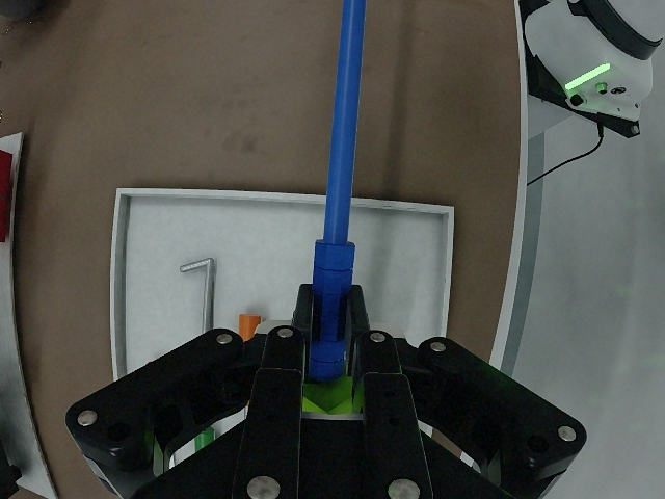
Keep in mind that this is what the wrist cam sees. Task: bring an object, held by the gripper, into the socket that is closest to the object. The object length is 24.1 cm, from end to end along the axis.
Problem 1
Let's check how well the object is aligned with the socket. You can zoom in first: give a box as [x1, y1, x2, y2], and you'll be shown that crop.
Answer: [260, 250, 410, 400]
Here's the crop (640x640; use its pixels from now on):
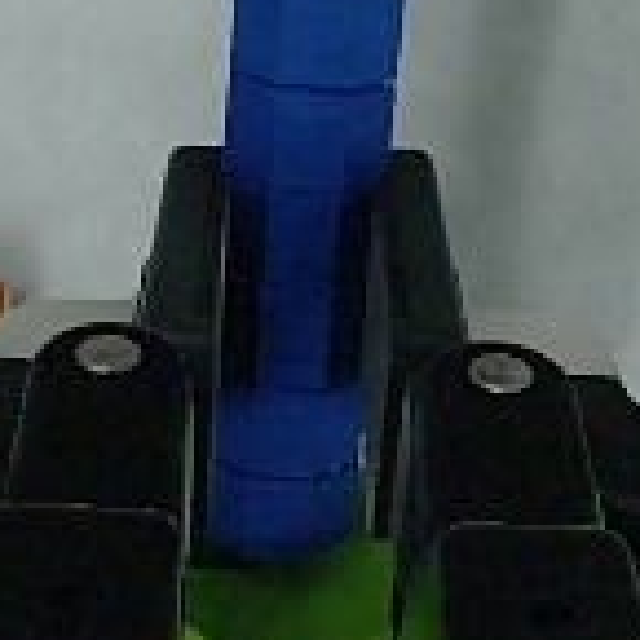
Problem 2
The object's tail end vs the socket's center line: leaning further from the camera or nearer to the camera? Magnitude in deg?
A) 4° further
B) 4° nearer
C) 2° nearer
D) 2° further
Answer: A
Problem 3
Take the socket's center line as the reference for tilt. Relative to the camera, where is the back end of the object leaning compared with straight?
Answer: Away from the camera
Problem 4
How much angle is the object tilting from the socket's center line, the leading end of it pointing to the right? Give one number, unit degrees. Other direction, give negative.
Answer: -1
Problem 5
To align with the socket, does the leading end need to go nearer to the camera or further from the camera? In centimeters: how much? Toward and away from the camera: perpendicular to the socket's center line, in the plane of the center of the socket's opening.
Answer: further, 0.18 cm
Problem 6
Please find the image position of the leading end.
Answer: [273, 522]
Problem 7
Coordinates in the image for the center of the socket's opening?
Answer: [219, 519]
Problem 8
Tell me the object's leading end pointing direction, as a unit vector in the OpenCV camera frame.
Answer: [-0.08, 0.98, 0.17]
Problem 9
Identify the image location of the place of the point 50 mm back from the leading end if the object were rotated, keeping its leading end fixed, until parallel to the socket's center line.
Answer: [302, 79]
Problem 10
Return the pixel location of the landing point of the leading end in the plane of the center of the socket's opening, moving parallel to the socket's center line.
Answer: [273, 532]
